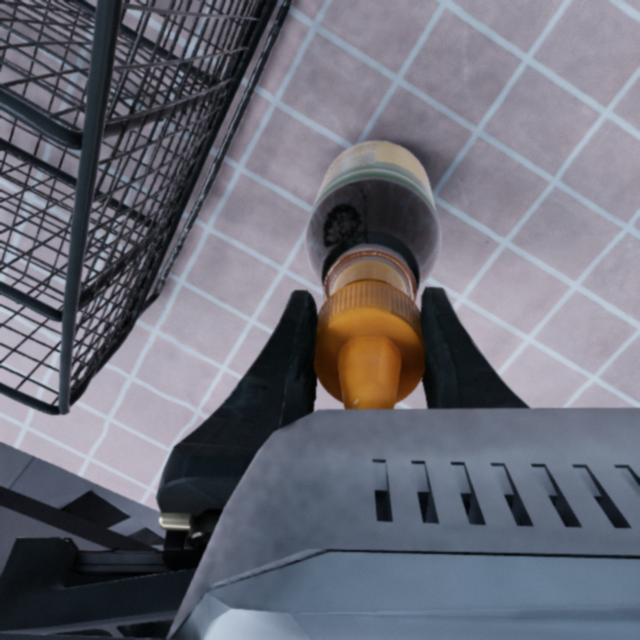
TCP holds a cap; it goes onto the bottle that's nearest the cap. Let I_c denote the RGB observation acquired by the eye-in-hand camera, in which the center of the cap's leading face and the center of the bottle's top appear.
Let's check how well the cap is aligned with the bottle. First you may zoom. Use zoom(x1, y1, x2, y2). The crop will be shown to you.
zoom(260, 240, 500, 480)
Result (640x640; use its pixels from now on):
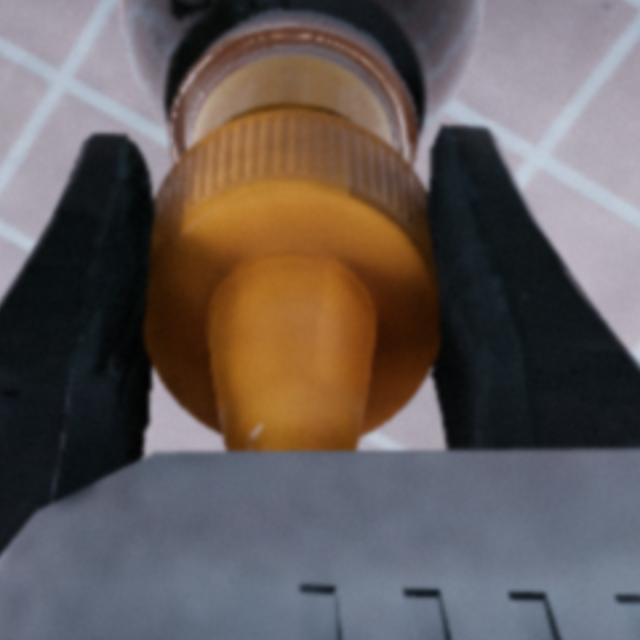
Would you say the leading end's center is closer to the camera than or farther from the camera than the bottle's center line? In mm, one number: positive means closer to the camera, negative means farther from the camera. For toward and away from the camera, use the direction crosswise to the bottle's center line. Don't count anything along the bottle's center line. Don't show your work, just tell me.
+2
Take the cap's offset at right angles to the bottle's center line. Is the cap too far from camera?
No
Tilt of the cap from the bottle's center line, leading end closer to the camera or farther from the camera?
farther
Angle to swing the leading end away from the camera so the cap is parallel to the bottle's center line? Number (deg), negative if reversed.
-4
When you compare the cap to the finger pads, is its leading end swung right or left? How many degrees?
right, 1 degree
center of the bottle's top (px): [289, 203]
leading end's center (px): [291, 245]
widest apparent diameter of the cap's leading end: 292 px
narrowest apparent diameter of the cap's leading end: 266 px
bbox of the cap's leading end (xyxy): [146, 107, 437, 374]
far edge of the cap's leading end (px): [284, 375]
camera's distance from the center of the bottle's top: 19.4 cm
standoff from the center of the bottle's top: 14 mm
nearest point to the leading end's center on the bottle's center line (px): [285, 258]
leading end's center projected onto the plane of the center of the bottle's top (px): [294, 191]
